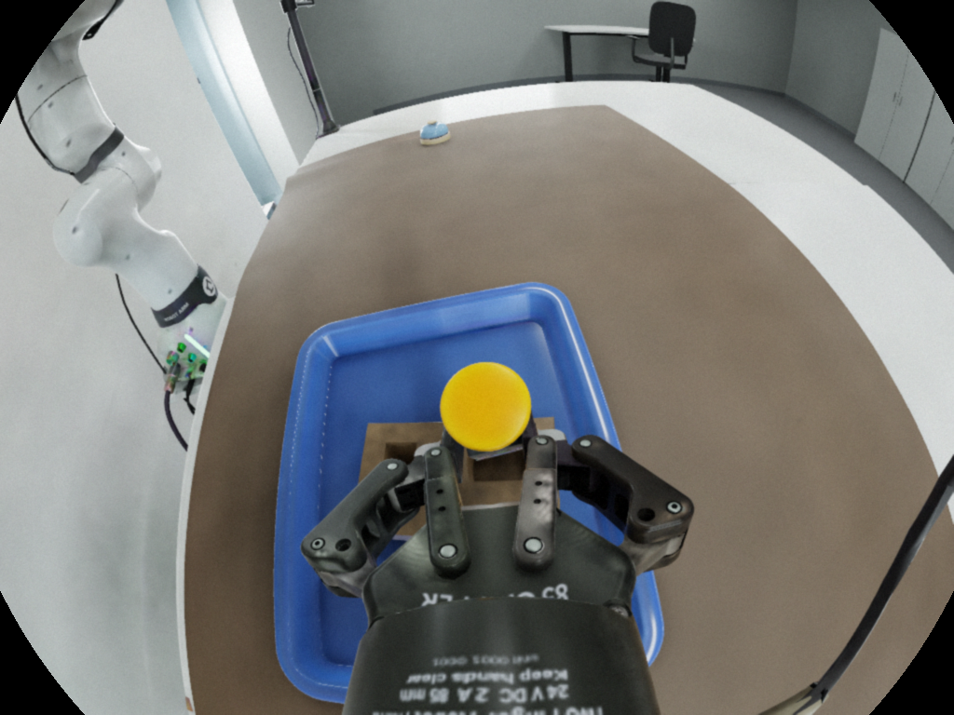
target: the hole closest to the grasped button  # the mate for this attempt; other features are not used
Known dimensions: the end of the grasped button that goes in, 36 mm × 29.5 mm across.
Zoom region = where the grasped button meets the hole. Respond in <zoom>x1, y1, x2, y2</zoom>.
<zoom>380, 300, 610, 530</zoom>
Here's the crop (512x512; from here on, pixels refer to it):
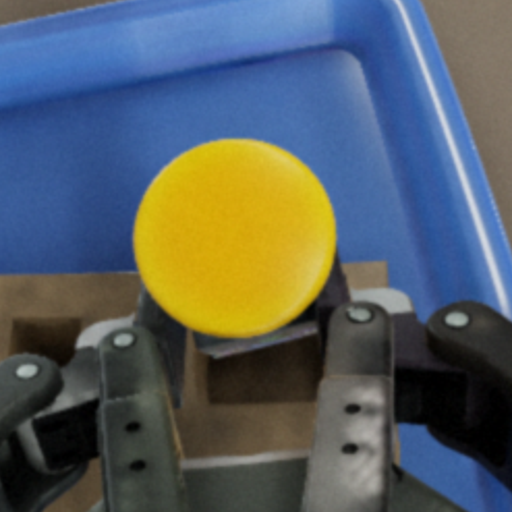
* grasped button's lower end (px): [260, 296]
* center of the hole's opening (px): [259, 349]
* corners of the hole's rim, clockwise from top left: [195, 300], [324, 295], [327, 401], [190, 404]
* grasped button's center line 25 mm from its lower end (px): [253, 280]
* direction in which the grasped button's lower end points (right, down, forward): [0.12, 0.35, 0.93]
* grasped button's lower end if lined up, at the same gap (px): [249, 316]
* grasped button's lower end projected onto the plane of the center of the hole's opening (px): [269, 331]
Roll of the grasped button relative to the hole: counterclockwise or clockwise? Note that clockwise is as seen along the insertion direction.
counterclockwise
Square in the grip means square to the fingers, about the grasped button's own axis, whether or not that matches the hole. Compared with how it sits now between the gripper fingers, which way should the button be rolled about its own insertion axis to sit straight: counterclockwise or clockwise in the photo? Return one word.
clockwise
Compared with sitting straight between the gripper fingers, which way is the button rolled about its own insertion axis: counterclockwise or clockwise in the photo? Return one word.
counterclockwise
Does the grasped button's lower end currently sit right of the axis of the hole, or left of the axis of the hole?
right
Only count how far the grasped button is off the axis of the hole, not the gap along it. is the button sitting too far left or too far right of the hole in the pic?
too far right
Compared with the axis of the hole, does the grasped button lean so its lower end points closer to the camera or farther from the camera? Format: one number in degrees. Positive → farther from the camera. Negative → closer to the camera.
15
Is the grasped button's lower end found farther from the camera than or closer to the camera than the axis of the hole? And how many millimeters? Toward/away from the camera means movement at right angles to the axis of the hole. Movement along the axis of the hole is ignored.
5.0 mm farther
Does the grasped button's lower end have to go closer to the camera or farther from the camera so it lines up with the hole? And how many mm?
5.0 mm closer
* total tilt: 15°
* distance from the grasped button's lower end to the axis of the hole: 6.7 mm
